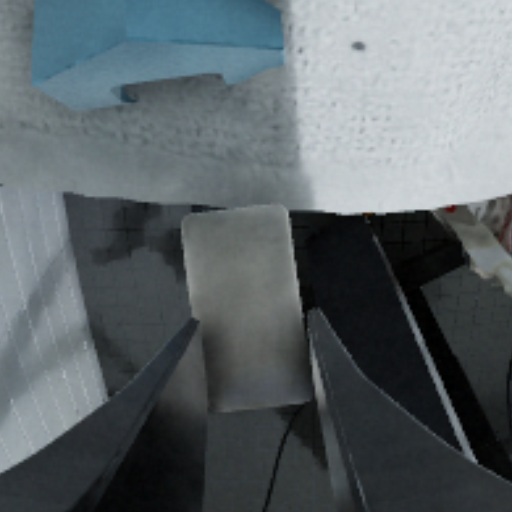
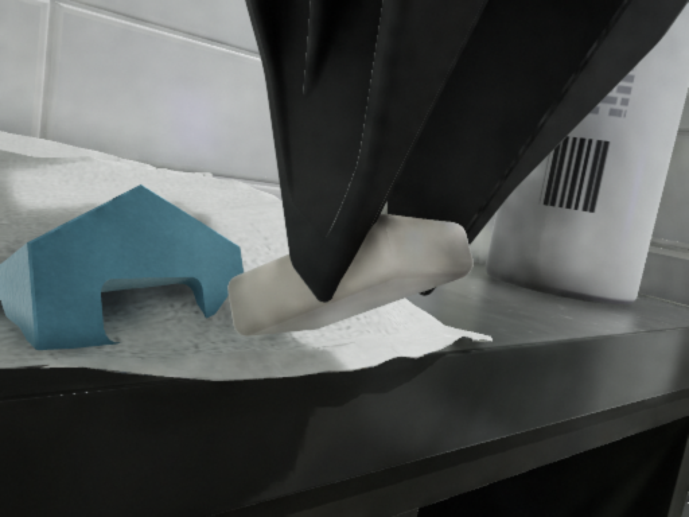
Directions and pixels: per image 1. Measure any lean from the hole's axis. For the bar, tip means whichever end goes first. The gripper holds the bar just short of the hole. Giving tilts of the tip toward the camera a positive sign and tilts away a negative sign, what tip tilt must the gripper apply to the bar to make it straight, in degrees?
+3°
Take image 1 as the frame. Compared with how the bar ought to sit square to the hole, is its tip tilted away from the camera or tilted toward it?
Away from the camera
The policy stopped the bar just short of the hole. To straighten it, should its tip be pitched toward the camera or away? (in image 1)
Its tip should be pitched toward the camera.
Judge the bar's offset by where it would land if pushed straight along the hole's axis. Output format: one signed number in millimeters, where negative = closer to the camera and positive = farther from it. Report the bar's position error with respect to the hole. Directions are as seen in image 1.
3.9
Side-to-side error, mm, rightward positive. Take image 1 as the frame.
13.2 mm
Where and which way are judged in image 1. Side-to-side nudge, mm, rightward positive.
-13.2 mm
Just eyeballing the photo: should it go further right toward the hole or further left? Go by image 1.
It should go further left.
